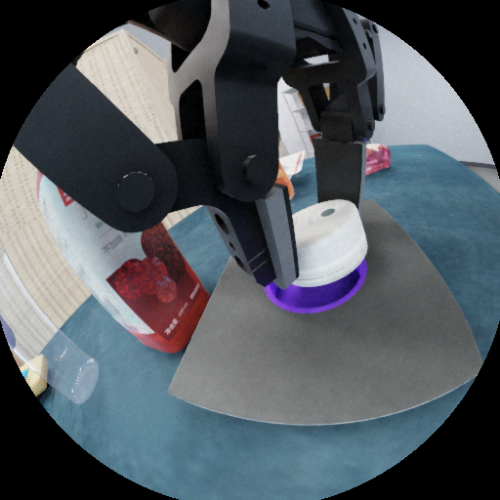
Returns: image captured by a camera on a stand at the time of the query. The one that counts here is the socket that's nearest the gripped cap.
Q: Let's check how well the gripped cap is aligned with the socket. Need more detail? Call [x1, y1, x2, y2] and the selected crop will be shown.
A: [240, 90, 450, 300]
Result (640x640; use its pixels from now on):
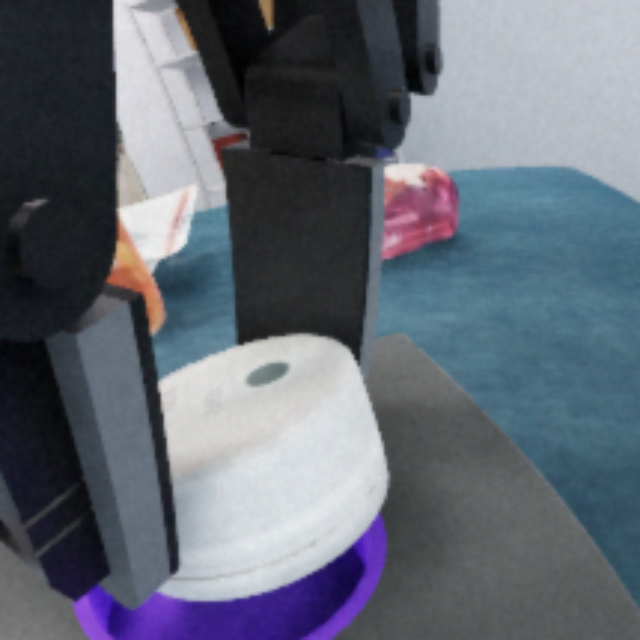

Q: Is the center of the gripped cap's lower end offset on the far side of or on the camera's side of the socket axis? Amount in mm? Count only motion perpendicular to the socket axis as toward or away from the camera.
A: 3 mm to the far side

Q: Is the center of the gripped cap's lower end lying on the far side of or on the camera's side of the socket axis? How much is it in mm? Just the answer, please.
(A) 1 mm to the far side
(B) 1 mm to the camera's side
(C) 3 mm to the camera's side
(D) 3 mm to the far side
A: D

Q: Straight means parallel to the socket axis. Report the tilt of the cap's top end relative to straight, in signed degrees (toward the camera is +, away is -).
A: -6°

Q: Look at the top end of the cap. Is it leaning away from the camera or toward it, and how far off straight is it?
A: Away from the camera, 6 degrees

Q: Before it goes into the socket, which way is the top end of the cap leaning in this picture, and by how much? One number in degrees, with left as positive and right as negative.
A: 8°

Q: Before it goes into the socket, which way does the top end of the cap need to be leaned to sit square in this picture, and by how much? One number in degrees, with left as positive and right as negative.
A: -8°

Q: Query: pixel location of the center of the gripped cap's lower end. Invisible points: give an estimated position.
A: (254, 503)

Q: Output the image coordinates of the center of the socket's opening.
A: (224, 545)

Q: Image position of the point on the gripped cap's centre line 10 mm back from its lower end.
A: (230, 445)

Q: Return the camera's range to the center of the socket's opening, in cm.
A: 8.1 cm

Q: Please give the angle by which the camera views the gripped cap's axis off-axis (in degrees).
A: 60

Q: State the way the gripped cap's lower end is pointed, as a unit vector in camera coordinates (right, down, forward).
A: [0.49, 0.81, 0.32]

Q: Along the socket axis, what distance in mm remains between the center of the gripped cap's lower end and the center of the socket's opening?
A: 4 mm

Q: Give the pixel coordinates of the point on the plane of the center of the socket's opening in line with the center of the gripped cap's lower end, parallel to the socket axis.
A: (258, 523)

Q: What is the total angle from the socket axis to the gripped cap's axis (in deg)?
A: 10
